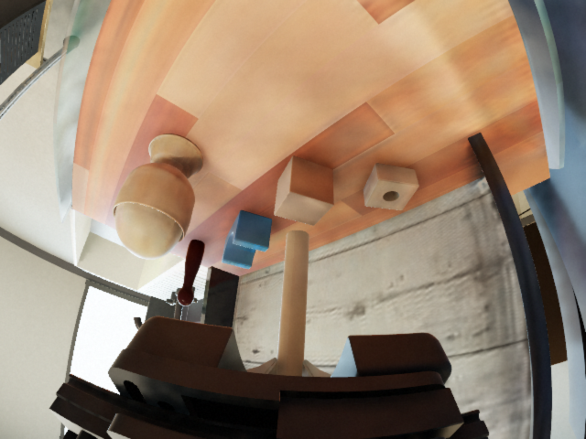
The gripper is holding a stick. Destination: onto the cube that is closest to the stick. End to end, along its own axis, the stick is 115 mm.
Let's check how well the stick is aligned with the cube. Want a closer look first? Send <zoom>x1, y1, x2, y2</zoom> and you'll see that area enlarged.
<zoom>240, 170, 410, 340</zoom>
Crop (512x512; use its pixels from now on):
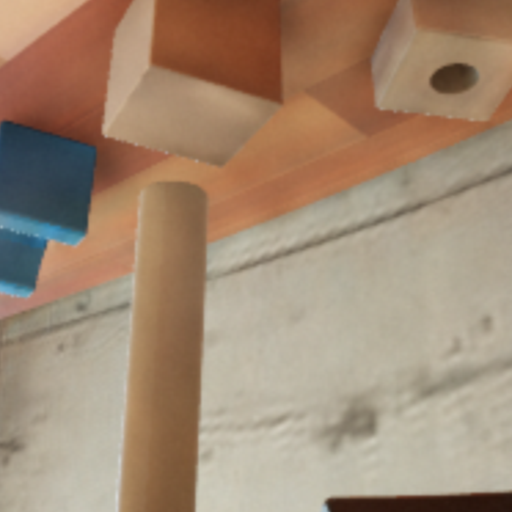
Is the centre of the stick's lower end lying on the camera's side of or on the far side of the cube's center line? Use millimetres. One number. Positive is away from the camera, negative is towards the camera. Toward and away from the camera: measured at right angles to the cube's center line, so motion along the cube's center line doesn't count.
20.1
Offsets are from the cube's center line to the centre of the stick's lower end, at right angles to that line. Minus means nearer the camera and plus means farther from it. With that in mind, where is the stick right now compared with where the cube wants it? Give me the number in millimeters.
+20.1 mm
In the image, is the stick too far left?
Yes
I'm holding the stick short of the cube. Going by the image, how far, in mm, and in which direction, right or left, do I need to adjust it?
2.2 mm, right
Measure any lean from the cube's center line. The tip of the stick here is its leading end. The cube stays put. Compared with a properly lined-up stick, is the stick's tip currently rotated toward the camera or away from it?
The tip is rotated 2° toward the camera.
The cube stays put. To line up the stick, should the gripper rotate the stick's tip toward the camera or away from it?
Rotate the tip 2° away from the camera.
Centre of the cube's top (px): (189, 121)
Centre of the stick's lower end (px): (174, 195)
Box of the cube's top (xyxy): [100, 64, 284, 169]
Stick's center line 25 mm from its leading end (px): (169, 301)
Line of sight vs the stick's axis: 63 degrees
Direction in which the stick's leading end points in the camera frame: [0.05, -0.86, 0.50]
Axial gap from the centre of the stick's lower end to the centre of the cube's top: 6.7 mm
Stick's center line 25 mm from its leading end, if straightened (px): (167, 299)
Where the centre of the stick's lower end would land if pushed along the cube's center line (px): (176, 169)
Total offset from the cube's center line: 20.2 mm
